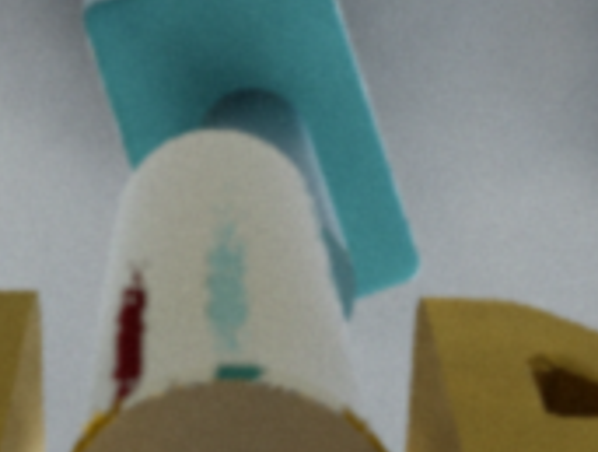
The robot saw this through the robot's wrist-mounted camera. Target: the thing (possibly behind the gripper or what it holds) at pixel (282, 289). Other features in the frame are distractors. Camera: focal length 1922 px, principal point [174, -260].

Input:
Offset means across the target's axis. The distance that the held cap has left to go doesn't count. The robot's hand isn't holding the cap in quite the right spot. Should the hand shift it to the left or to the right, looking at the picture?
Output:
It should shift it to the right.
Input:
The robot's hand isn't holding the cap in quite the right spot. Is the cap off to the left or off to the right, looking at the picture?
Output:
It's off to the left.
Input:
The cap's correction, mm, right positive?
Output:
3.5 mm
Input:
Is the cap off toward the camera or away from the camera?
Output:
toward the camera
